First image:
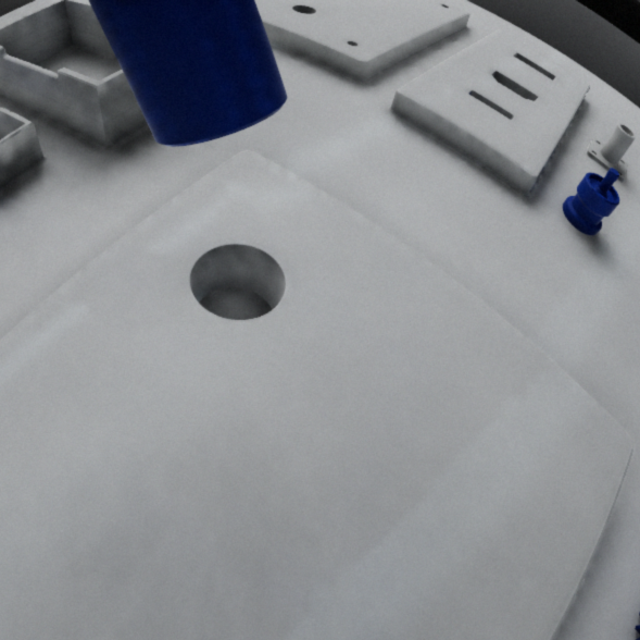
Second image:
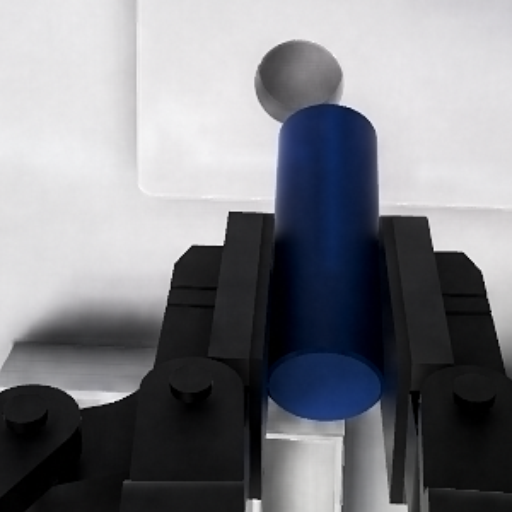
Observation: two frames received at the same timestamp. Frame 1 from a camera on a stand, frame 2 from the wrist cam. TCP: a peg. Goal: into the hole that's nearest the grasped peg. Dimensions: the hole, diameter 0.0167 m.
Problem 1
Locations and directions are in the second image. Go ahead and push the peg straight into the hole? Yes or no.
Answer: No. Swing the peg's tail end 27° toward the top of the picture, pivoting on its leading end. Shift the peg 5.5 mm to the left. Then slide it straight in.
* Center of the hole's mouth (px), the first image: [237, 279]
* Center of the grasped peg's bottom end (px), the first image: [221, 118]
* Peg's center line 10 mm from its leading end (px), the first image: [190, 41]
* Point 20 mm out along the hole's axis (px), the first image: [245, 198]
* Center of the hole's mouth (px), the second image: [299, 83]
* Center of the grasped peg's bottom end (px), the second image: [327, 138]
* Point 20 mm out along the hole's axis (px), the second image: [296, 109]
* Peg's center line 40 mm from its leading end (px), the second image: [325, 334]
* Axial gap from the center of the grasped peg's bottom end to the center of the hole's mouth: 36.9 mm
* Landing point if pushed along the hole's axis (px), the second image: [328, 86]
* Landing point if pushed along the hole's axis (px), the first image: [215, 297]
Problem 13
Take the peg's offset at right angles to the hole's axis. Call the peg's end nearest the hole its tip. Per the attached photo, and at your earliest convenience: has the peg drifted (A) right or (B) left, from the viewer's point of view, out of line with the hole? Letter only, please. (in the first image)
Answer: B
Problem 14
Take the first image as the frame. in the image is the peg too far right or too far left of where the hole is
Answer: too far left
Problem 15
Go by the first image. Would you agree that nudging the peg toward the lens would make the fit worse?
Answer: Yes
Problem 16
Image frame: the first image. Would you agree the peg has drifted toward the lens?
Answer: Yes
